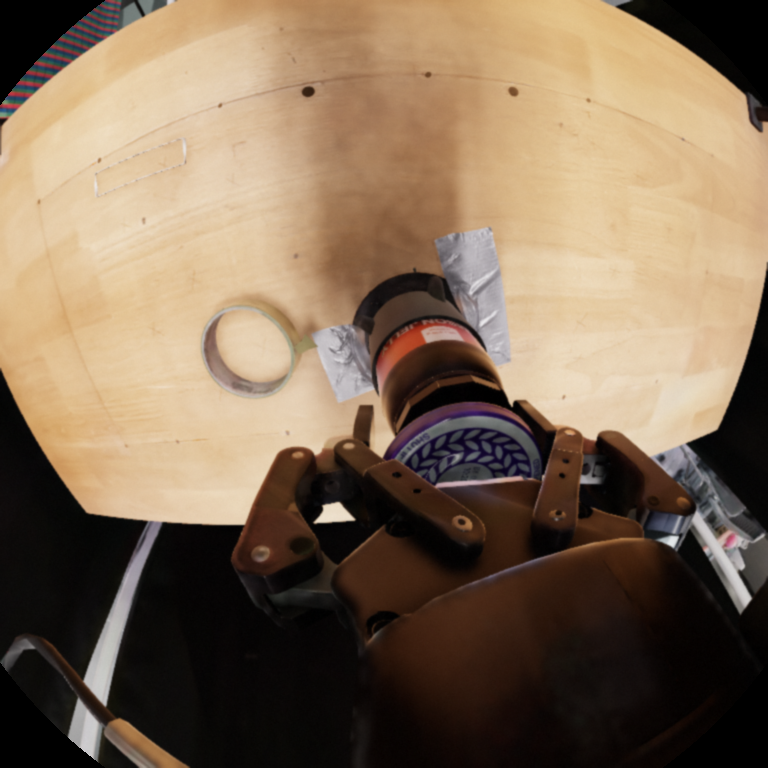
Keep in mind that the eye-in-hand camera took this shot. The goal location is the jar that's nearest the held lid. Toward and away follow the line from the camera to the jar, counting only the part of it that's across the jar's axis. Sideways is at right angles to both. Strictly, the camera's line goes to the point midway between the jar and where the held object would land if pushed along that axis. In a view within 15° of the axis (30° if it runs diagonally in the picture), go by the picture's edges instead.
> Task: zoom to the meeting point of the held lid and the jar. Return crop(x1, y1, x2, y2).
crop(310, 280, 560, 530)
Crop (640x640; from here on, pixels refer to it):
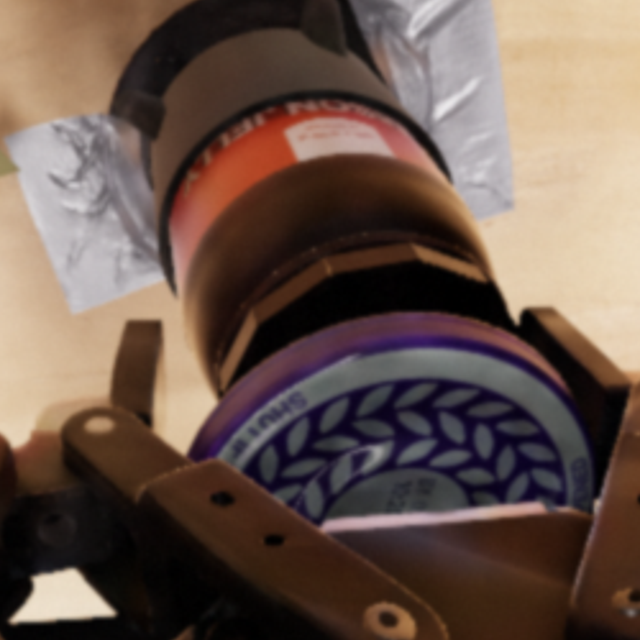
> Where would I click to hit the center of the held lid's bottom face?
[388, 508]
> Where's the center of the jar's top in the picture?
[380, 399]
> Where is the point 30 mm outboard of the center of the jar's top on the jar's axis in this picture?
[425, 511]
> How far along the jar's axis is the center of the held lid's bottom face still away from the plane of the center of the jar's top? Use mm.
32 mm
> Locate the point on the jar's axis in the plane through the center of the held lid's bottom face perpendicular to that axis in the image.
[428, 518]
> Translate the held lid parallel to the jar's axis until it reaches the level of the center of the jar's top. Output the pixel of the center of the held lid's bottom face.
[344, 386]
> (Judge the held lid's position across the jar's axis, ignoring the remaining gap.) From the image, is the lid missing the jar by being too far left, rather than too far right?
Yes
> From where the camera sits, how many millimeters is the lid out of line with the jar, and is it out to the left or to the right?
5 mm, to the left
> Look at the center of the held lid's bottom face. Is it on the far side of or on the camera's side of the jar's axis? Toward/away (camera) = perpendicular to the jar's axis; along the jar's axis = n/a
Camera's side
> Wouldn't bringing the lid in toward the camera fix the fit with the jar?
No
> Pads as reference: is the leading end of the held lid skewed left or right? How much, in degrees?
Unclear from this view: probably between 29.0° left and 26.0° right. I'd look again from closer, or from another side.
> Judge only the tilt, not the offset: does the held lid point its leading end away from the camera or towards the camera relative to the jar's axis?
Away
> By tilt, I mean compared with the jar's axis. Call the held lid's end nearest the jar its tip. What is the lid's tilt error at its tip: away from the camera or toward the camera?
The tip is off by 11.2° away from the camera.
